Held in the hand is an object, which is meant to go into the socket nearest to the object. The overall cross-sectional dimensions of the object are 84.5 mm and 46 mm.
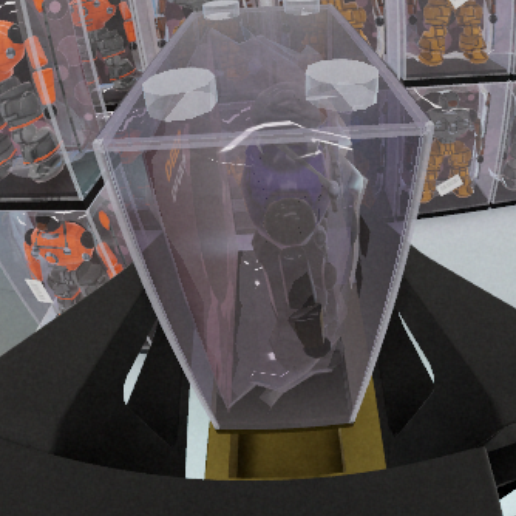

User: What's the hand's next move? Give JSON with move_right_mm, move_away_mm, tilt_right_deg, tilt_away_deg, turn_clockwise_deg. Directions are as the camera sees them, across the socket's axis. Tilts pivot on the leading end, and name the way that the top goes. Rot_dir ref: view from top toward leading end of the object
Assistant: {"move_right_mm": -3.1, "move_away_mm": -7.3, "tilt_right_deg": -3, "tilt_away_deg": 5, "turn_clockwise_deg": 1}
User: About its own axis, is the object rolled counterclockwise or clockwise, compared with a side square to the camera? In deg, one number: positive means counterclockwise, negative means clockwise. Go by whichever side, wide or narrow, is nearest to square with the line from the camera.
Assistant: -1
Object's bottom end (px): [280, 334]
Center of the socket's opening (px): [283, 391]
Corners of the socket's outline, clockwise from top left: [237, 324], [326, 317], [346, 472], [228, 478]
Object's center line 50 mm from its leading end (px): [274, 251]
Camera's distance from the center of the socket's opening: 19.0 cm
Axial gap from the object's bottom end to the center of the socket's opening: 37.1 mm
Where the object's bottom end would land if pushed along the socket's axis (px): [288, 377]
